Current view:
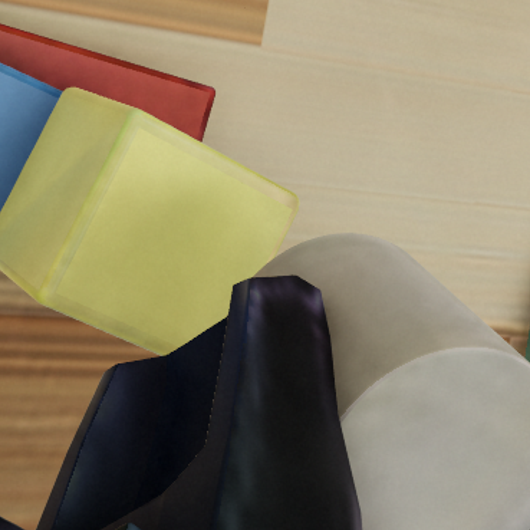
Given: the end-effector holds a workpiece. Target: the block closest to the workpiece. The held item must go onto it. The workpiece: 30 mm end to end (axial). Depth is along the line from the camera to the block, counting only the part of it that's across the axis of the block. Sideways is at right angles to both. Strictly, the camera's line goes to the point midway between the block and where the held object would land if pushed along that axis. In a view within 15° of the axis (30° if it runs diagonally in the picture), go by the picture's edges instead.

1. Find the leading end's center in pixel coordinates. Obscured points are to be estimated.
[329, 341]

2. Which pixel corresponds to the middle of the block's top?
[179, 249]

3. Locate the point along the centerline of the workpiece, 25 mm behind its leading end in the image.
[421, 450]

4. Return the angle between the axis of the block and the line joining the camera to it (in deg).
27.5°

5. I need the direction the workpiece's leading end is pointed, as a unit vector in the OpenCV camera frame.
[-0.34, -0.32, 0.88]

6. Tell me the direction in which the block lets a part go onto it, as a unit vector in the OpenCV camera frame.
[-0.47, -0.17, 0.87]

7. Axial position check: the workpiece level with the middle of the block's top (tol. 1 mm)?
No

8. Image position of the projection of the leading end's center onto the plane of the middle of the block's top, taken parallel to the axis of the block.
[219, 279]

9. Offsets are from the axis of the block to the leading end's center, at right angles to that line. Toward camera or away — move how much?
7.8 mm toward the camera.

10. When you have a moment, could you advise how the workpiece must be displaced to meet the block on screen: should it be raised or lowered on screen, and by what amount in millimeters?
Raised, 0.8 mm

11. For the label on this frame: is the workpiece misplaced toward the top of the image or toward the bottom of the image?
Bottom

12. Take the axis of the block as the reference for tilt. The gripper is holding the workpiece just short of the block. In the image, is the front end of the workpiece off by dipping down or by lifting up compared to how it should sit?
up

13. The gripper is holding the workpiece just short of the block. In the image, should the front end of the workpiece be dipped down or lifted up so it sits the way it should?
down

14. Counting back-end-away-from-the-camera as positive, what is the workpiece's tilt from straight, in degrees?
-1.8 degrees

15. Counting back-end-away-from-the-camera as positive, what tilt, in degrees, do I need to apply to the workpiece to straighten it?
1.8 degrees
